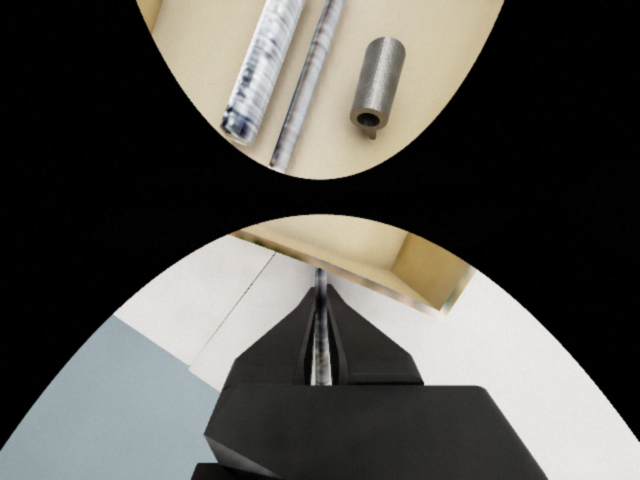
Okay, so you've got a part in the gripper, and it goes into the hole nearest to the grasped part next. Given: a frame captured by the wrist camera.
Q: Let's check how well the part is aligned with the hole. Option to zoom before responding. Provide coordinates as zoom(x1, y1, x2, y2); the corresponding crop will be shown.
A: zoom(170, 20, 470, 320)
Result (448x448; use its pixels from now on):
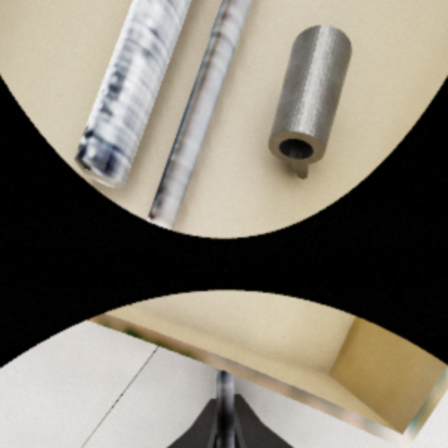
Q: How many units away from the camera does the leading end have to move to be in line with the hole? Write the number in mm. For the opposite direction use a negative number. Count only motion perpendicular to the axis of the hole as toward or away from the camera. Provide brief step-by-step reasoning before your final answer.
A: Leading end at (224,369), hole at (295,149)
Gap along the axis ≈ 95.9 mm
Pushed straight in, it lands at (279,155)
Its miss has a component of 9.1 px further from the camera
Scale that way ≈ 1.34 px/mm
Offset = 9.1 / 1.34 = 6.8 mm
=> -6.8
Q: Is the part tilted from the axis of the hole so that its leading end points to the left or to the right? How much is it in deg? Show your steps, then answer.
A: Leading end at (224,369)
30 mm back along its center line: (225,434)
If it were straight, that would be at (209,430)
The difference has a component of 17.1 px to the right
At about 2.16 px/mm, that's 17.1 / 2.16 = 7.9 mm
Its rear end leans asin(7.9 / 30) = 15° that way, so its leading end points to the left
=> Left, 15 deg
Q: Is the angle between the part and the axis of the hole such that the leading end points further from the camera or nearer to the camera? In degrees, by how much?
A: Further, 3 deg
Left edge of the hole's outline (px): (278,145)
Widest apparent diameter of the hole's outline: 35 px
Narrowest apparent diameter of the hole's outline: 20 px
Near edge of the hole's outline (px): (299,139)
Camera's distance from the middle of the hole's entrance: 13.8 cm
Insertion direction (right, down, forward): [0.24, -0.97, -0.09]
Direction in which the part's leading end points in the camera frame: [-0.02, -1.00, -0.02]
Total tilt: 16 deg
